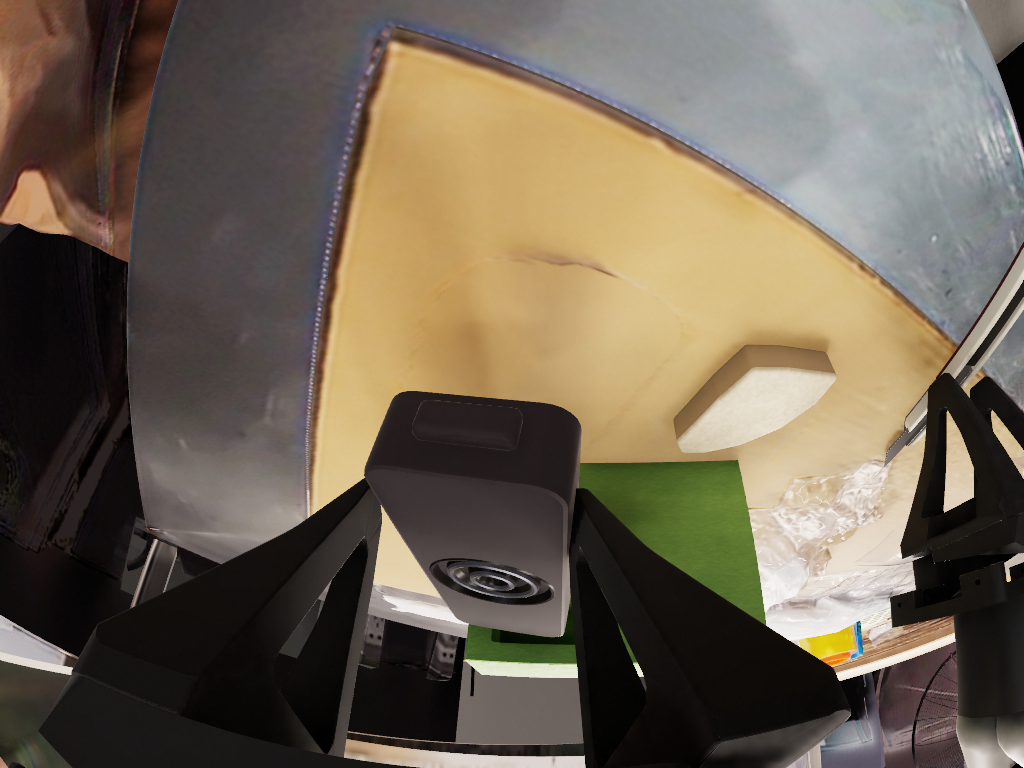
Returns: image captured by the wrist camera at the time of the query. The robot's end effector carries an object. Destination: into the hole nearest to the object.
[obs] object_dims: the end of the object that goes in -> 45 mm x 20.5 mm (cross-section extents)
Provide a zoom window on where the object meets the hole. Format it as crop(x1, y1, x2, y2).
crop(350, 390, 660, 700)
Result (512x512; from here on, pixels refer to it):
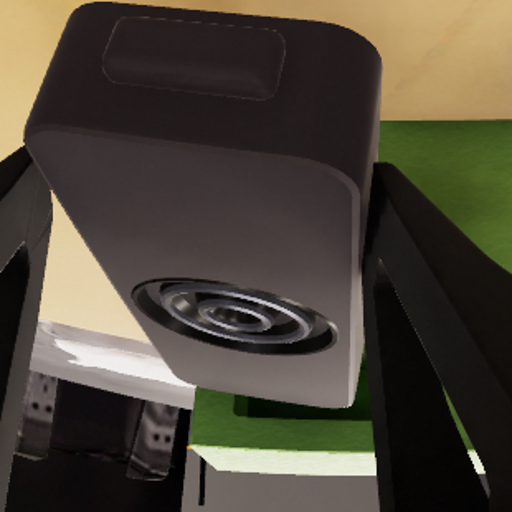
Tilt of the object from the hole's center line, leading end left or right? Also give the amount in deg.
right, 1°
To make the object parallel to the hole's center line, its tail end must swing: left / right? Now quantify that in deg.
right, 1°
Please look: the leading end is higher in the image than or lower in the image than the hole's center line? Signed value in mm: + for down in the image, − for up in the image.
-4
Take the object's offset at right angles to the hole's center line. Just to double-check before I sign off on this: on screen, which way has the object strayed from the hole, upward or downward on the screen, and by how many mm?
Upward, 4 mm
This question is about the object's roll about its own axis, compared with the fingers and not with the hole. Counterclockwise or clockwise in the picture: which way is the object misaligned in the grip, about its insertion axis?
clockwise
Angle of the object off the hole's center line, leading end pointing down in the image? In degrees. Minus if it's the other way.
1
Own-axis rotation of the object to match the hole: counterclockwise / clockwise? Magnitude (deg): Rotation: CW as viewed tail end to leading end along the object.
counterclockwise, 7°
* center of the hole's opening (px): x=325, y=379
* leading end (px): x=271, y=363
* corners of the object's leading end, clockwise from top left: x=208, y=316, x=351, y=337, x=339, y=410, x=191, y=386
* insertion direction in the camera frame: [0.07, 0.65, 0.76]
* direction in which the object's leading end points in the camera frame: [0.09, 0.66, 0.74]
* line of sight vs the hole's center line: 13°
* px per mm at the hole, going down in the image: 3.7
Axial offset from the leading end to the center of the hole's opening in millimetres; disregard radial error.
Unclear from nearly end-on: roughly 0 to 14 mm. A side view would settle it.
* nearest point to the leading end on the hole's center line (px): x=325, y=376
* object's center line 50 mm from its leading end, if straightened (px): x=254, y=302
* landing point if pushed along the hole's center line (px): x=272, y=366
